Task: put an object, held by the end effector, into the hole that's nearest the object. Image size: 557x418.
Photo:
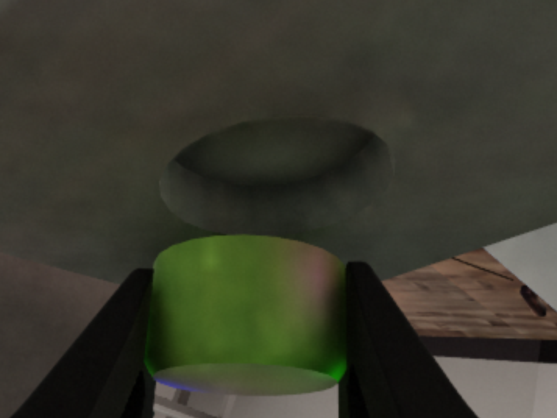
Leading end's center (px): x=250, y=272
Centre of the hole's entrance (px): x=278, y=186
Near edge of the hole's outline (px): x=275, y=116
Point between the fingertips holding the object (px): x=250, y=289
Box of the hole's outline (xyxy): [159, 115, 395, 236]
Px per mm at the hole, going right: 6.8
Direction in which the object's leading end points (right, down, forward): [0.02, -0.91, 0.42]
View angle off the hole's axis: 61 degrees
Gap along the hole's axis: 8 mm
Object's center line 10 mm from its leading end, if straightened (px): x=256, y=334
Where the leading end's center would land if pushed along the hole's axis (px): x=246, y=225
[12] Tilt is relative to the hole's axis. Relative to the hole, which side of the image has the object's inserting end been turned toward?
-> Right
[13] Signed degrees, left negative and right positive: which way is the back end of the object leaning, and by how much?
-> -7°
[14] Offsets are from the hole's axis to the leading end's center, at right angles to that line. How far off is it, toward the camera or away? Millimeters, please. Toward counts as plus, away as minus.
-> -12 mm
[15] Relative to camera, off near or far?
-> Far
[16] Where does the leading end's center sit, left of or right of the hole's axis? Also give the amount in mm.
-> 6 mm left
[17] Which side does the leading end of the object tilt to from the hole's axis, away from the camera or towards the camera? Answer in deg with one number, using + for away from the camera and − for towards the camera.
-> -1
